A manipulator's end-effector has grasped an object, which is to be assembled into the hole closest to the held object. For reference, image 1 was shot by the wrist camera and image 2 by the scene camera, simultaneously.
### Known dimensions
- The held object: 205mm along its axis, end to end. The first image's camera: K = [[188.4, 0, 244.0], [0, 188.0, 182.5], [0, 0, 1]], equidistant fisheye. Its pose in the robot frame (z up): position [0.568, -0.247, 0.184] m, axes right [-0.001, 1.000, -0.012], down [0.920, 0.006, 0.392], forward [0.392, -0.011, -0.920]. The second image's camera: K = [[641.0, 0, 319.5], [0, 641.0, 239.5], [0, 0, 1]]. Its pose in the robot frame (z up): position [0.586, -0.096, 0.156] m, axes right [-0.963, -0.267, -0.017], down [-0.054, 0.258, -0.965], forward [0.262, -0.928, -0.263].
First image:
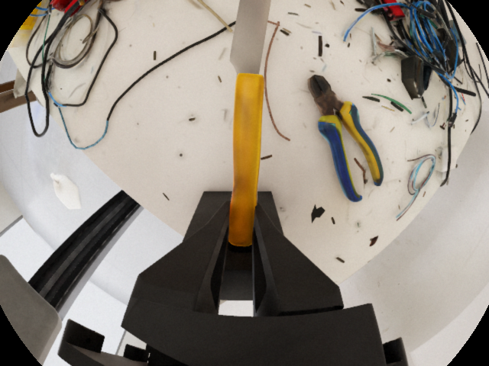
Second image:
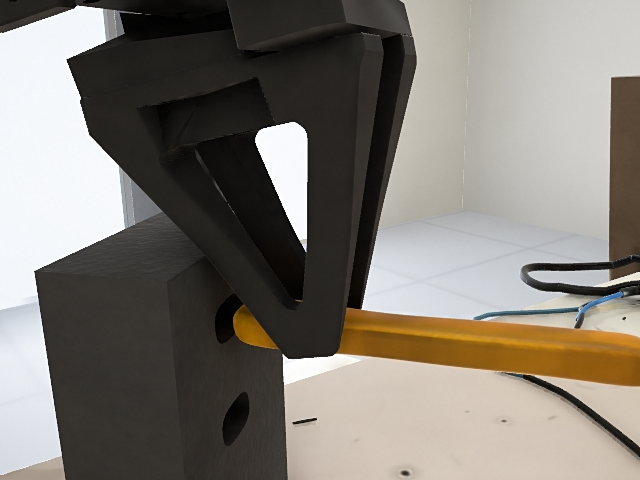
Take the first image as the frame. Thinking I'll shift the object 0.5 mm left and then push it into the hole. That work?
Not yet. That move goes the wrong way. Swing the object's rear end 3° left, pivoting on its leading end. Shift the object 0.5 mm right. Then guide it straight in.
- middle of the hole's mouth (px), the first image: (241, 246)
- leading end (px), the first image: (240, 243)
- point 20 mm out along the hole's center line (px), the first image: (241, 223)
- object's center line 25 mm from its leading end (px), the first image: (242, 212)
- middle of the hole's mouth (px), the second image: (230, 317)
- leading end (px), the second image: (239, 317)
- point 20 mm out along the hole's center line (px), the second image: (298, 323)
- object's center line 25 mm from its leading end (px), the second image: (324, 327)
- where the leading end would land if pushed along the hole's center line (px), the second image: (230, 317)
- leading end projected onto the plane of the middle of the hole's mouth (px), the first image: (240, 246)

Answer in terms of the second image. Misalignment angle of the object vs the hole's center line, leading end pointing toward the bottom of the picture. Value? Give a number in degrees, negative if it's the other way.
-1

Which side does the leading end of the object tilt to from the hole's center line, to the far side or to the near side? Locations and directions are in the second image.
far side

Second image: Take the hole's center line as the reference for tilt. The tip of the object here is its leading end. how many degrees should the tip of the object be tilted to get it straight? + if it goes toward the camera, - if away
+3°

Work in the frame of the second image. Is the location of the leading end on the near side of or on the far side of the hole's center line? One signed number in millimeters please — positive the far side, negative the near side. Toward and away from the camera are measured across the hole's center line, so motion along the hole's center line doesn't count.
0.5
